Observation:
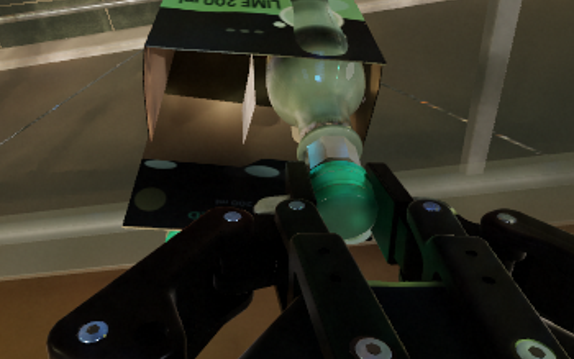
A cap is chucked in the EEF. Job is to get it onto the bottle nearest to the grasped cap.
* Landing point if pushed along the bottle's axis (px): [334, 180]
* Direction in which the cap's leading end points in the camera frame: [-0.01, -0.65, 0.76]
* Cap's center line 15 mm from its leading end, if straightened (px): [341, 215]
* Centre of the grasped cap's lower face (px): [335, 185]
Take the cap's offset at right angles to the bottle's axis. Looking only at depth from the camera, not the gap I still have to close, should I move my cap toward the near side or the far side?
Toward the near side.
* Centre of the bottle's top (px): [334, 177]
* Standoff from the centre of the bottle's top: 3 mm
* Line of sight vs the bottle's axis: 44°
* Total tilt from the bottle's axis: 1°
